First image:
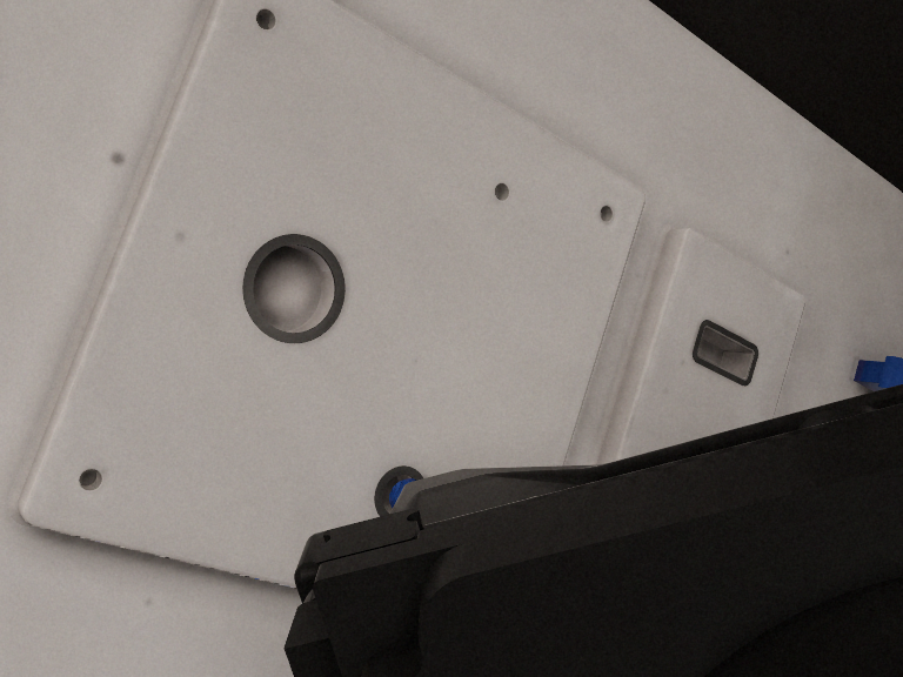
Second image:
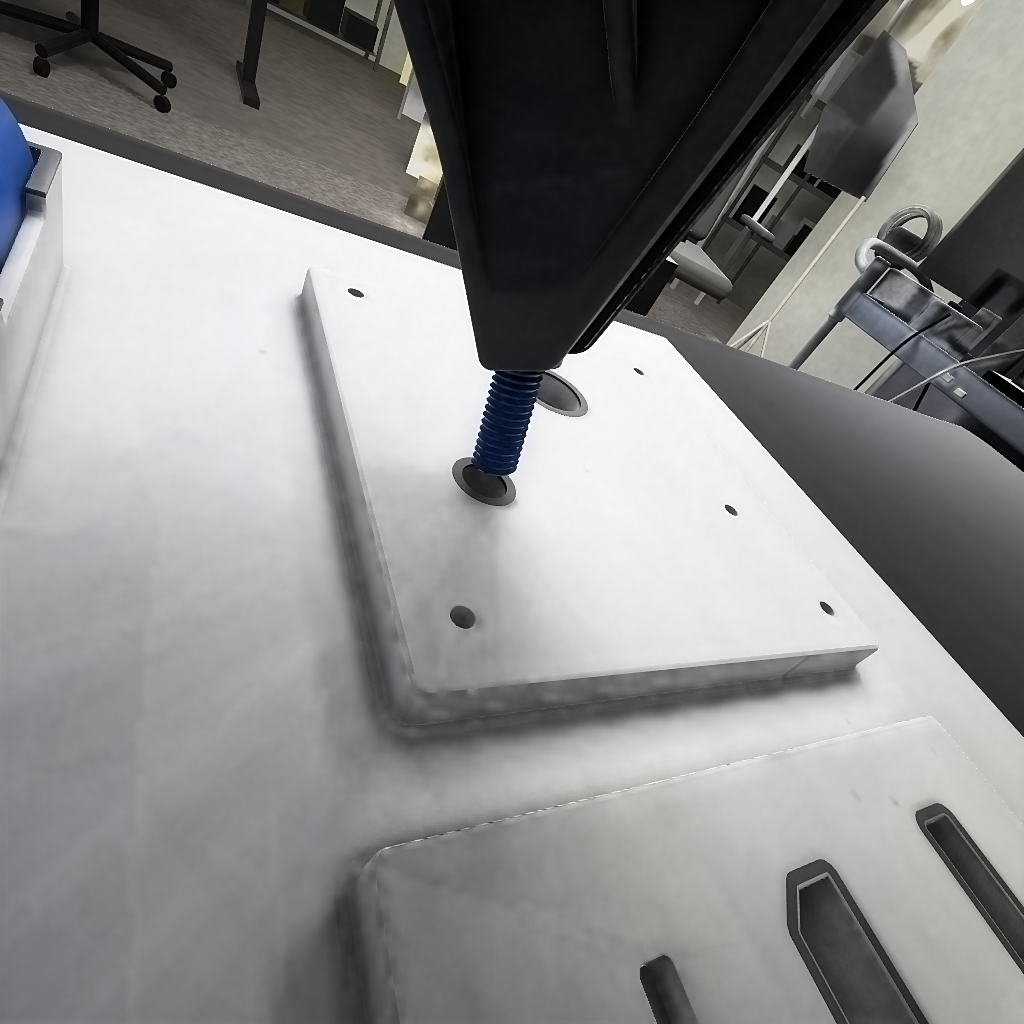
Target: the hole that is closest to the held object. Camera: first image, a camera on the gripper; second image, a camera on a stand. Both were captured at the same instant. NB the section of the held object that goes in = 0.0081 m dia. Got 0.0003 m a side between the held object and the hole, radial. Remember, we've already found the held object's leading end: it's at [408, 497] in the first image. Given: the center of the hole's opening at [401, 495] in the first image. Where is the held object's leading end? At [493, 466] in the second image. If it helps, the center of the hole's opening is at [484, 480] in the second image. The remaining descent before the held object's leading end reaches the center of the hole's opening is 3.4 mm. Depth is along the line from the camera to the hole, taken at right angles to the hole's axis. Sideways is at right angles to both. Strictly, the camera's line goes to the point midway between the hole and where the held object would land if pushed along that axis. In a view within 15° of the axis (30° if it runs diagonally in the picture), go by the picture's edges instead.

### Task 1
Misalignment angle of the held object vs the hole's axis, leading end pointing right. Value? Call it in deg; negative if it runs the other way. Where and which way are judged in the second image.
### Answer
13.1

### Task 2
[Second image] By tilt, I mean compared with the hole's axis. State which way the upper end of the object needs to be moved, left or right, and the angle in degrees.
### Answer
Right, 13.1 degrees

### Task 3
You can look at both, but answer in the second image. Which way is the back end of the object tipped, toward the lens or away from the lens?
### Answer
Away from the lens

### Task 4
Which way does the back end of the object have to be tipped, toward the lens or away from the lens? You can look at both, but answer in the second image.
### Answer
Toward the lens

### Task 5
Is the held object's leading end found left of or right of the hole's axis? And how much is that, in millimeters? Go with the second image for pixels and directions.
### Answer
0 mm
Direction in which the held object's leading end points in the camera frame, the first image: [-0.29, -0.07, 0.95]
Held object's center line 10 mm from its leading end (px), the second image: [507, 414]
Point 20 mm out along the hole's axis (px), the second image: [535, 390]
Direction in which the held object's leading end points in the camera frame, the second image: [-0.25, 0.84, 0.48]
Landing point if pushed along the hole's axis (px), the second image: [485, 479]
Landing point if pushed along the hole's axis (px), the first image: [400, 493]

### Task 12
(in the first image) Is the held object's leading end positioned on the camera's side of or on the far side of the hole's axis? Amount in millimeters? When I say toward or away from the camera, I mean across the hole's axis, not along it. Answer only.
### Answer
0 mm
